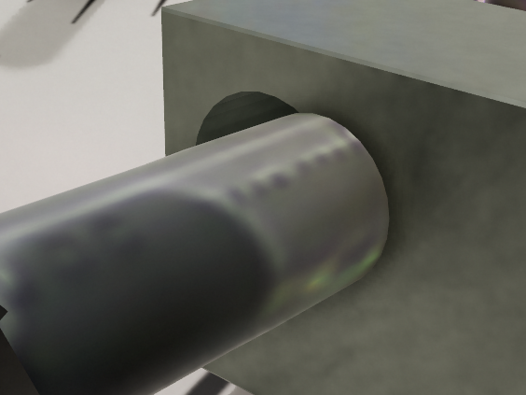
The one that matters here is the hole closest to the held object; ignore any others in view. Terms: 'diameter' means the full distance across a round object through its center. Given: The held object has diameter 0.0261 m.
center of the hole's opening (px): [264, 189]
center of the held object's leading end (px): [316, 201]
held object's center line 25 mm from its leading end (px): [197, 254]
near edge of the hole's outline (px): [332, 158]
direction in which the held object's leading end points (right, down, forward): [0.61, -0.35, 0.71]
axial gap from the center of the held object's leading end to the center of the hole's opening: 2.6 mm
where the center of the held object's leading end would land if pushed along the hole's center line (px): [327, 196]
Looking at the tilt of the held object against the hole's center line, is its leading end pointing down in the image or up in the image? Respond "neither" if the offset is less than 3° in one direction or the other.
neither
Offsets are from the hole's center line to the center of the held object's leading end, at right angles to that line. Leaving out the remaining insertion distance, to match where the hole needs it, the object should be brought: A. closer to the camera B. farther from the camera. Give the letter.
B
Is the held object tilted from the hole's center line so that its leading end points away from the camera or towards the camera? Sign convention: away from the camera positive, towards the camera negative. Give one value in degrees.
1
